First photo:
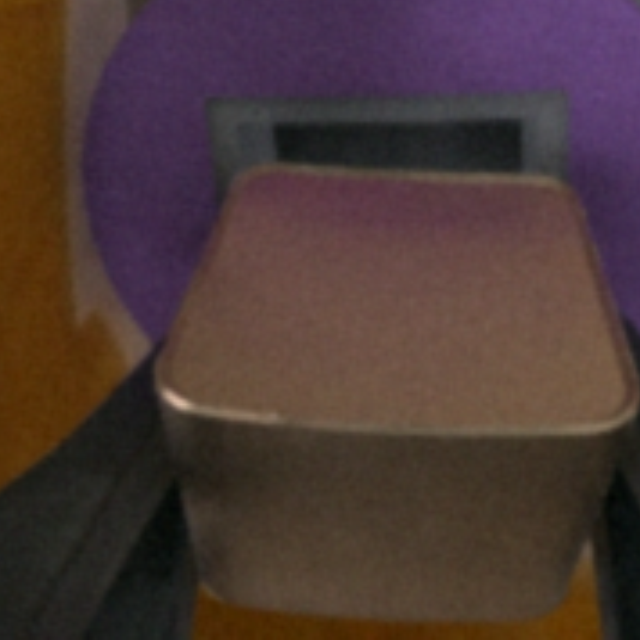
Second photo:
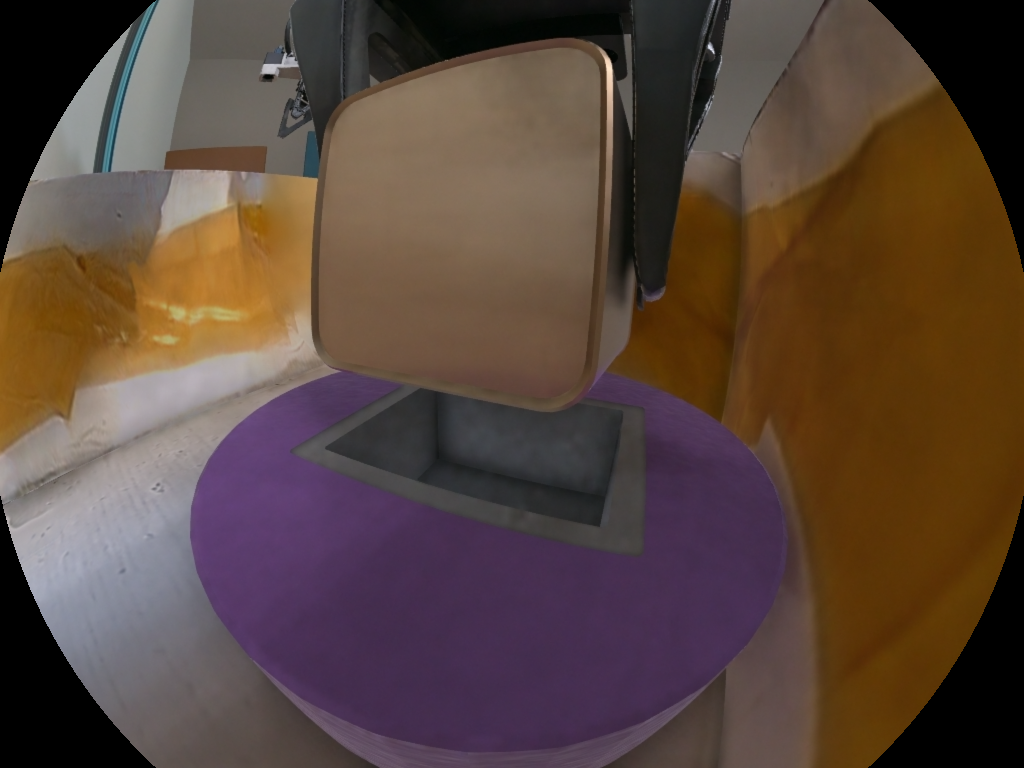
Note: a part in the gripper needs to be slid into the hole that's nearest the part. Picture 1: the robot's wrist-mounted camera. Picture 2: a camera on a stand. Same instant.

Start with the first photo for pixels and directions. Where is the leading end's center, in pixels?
(401, 280)

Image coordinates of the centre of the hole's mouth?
(390, 236)

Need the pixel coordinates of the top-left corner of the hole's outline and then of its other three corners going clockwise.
(234, 122), (540, 117), (531, 328), (262, 328)

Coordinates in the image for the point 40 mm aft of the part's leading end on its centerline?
(389, 498)

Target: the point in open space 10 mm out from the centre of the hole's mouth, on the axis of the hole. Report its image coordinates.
(386, 270)

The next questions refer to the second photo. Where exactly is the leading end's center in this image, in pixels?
(484, 364)

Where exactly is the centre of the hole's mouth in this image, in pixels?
(492, 429)

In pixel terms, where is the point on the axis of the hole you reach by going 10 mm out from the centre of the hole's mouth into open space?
(494, 378)

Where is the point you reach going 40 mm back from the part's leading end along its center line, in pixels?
(497, 144)

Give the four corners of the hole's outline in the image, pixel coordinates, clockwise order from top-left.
(321, 447), (436, 378), (623, 410), (610, 528)

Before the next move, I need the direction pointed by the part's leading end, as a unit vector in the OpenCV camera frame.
[-0.06, 0.96, 0.26]

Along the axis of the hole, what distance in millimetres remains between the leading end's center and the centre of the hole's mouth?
12.2 mm

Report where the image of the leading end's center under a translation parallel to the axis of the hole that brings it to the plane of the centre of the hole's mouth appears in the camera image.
(482, 425)

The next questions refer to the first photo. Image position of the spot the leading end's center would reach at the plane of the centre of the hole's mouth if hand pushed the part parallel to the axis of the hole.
(404, 238)

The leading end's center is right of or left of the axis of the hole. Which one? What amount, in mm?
Right, 2.3 mm

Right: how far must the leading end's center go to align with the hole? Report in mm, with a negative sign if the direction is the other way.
-2.3

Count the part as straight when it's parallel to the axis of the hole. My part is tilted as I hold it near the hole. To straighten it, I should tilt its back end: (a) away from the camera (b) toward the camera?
b

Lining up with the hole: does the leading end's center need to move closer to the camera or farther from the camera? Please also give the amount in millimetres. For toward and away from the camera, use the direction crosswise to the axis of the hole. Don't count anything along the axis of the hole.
Closer, 0.2 mm

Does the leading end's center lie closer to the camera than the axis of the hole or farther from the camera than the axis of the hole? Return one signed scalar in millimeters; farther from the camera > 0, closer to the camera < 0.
0.2

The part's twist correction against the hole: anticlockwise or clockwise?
The twist correction is anticlockwise.

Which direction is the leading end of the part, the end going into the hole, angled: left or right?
left

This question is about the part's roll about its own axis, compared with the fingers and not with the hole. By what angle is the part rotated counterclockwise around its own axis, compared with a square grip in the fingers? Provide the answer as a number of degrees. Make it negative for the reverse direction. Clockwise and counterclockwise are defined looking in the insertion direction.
-3
